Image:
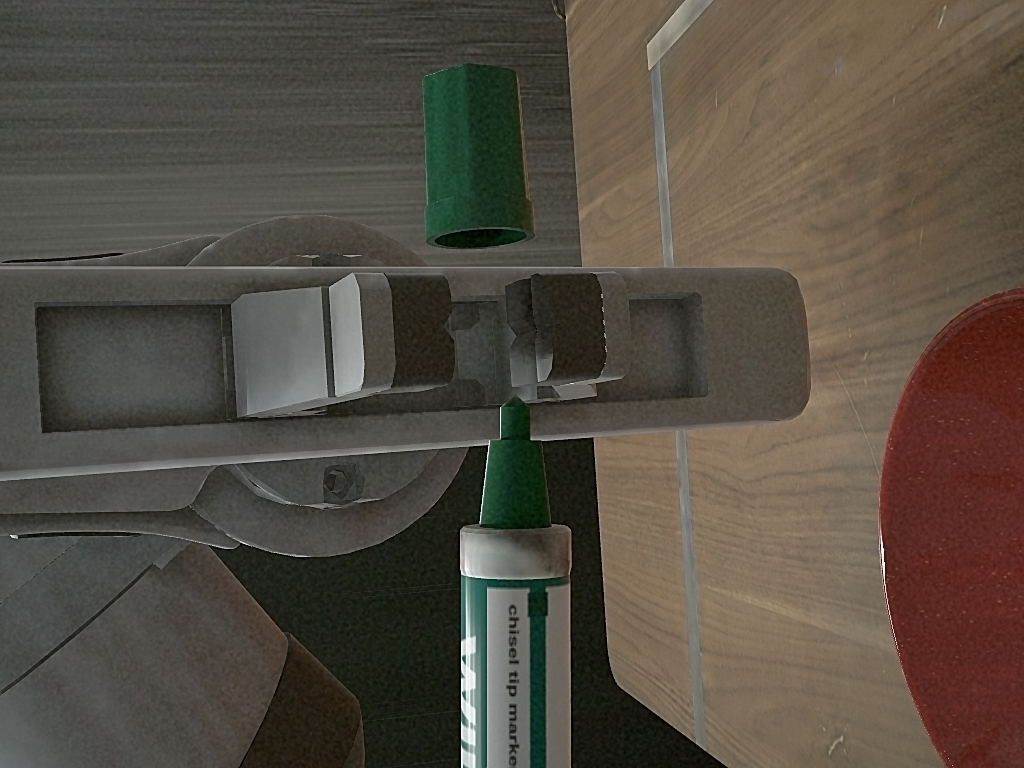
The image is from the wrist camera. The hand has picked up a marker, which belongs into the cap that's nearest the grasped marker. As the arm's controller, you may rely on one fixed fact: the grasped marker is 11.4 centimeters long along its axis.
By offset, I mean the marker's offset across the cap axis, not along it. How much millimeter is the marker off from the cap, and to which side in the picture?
3.9 mm to the right
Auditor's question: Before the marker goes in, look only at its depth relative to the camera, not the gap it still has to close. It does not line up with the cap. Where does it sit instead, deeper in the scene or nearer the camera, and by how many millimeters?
Nearer the camera, 8.2 mm
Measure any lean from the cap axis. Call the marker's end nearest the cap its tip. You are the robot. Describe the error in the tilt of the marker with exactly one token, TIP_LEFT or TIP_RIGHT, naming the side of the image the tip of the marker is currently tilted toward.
TIP_RIGHT
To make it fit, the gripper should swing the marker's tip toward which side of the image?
Left
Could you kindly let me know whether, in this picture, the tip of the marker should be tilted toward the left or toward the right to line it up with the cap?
The tip should be tilted toward the left.
